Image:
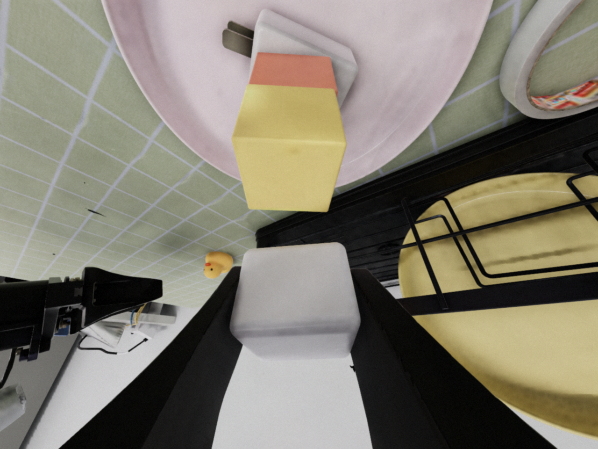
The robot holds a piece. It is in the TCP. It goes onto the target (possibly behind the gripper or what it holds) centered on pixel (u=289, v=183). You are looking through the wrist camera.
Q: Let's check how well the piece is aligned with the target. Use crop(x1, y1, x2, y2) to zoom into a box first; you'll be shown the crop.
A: crop(110, 79, 480, 449)
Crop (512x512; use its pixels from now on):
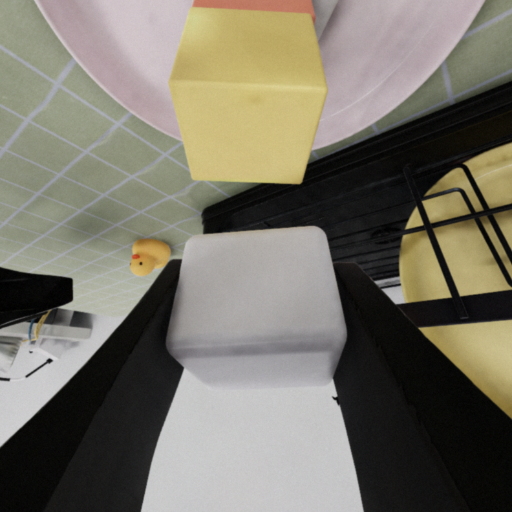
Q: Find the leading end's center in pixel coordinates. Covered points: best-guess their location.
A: [260, 263]
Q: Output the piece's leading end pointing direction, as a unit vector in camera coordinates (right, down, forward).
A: [-0.02, -0.72, 0.69]
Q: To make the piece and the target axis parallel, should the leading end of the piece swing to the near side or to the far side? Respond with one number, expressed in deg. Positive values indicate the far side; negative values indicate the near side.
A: -11
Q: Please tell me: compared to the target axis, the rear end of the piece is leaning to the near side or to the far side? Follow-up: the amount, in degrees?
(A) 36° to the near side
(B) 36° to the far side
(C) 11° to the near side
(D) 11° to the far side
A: C
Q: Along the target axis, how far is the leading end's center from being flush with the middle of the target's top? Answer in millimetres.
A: 23.7 mm
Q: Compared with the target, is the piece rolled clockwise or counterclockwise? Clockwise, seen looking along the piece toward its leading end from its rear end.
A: Counterclockwise
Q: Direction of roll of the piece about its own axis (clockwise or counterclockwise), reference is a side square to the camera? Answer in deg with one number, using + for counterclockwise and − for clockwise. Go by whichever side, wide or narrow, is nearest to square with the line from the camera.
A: 5
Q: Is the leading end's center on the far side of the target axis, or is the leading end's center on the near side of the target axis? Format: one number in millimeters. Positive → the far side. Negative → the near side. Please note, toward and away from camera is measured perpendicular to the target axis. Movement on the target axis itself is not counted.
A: 22.1
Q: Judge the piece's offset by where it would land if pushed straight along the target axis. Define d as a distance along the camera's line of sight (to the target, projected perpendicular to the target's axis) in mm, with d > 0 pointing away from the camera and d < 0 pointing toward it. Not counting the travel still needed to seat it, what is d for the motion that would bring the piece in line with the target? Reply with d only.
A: -22.1
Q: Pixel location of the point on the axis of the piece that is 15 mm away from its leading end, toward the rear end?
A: [261, 318]
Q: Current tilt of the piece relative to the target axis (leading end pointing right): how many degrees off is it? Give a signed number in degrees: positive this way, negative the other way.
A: 0
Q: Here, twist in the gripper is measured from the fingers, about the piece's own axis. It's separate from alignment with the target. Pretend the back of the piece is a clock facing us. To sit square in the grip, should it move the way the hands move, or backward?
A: It should move the way the hands move, 8°.
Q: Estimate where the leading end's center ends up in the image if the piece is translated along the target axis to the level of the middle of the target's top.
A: [260, 193]
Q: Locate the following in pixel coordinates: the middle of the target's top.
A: [248, 144]
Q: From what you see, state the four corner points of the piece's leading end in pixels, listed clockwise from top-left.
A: [186, 231], [322, 220], [316, 288], [216, 294]
